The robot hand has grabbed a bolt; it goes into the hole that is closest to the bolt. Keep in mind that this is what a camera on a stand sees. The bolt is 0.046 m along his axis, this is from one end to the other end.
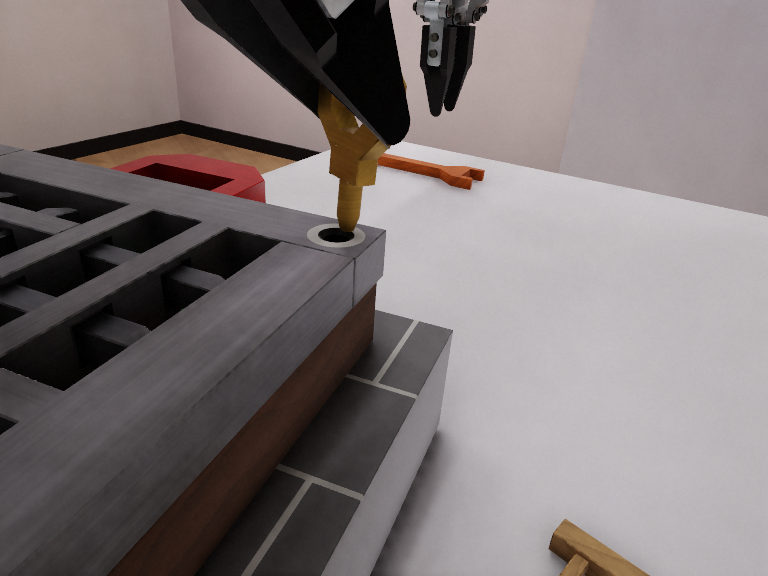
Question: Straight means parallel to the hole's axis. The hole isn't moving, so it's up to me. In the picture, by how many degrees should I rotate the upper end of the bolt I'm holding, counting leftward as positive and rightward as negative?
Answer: 3°
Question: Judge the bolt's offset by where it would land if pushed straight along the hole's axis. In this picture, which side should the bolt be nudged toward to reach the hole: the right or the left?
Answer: It should be nudged toward the left.
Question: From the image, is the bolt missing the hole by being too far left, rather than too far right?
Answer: No
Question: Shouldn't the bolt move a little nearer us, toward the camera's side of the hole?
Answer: Yes
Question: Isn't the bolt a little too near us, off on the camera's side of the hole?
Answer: No
